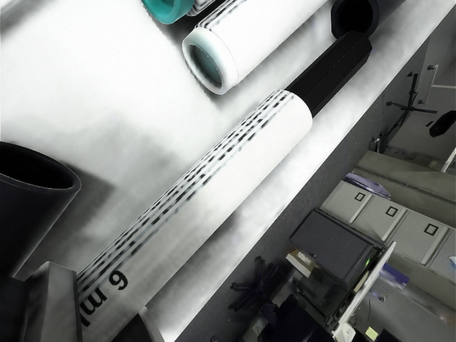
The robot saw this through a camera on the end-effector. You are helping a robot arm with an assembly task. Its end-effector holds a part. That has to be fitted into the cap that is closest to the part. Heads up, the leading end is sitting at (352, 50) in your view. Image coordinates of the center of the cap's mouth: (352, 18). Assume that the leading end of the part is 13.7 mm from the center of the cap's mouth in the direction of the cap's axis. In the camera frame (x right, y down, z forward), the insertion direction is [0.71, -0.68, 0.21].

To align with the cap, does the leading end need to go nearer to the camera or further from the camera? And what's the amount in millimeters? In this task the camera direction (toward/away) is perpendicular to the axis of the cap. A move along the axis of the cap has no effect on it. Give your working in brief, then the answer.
Leading end at (352, 50), cap at (352, 18)
Gap along the axis ≈ 13.7 mm
Pushed straight in, it lands at (372, 30)
Its miss has a component of 7.7 px nearer to the camera
Scale that way ≈ 2.95 px/mm
Offset = 7.7 / 2.95 = 2.6 mm
So: Further, 2.6 mm
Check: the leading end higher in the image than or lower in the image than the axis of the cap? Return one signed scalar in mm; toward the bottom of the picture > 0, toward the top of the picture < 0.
8.8
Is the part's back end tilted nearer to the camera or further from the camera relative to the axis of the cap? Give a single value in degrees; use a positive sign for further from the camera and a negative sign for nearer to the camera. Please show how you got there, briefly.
Leading end at (352, 50)
50 mm back along its center line: (266, 135)
If it were straight, that would be at (263, 135)
The difference has a component of 1.8 px nearer to the camera
At about 1.43 px/mm, that's 1.8 / 1.43 = 1.3 mm
Its back end leans asin(1.3 / 50) = 1° that way, so its leading end points further from the camera
So: -1
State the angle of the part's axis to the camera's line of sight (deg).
36 degrees
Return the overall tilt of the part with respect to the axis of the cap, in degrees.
2 degrees
